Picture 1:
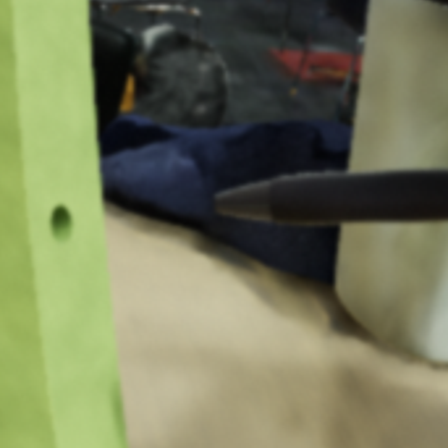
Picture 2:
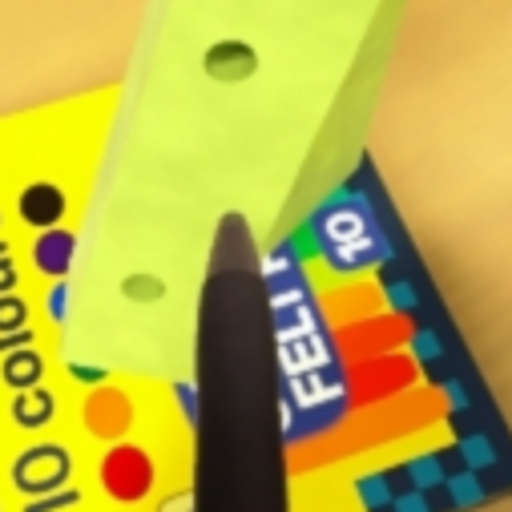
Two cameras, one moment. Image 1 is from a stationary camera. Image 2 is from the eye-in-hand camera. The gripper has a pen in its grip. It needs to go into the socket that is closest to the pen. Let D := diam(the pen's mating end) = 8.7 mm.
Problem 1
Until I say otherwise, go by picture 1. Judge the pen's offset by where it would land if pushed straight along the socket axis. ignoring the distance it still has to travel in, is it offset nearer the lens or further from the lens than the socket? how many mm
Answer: nearer the lens, 1.4 mm

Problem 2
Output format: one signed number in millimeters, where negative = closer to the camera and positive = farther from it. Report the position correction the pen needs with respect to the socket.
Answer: 1.4

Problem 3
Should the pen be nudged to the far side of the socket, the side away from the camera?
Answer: Yes

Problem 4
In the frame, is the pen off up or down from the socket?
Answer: up

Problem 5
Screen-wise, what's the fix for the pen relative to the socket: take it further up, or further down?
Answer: Take it further down on the screen.

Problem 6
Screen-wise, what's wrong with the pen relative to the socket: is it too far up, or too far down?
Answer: It's too far up on the screen.
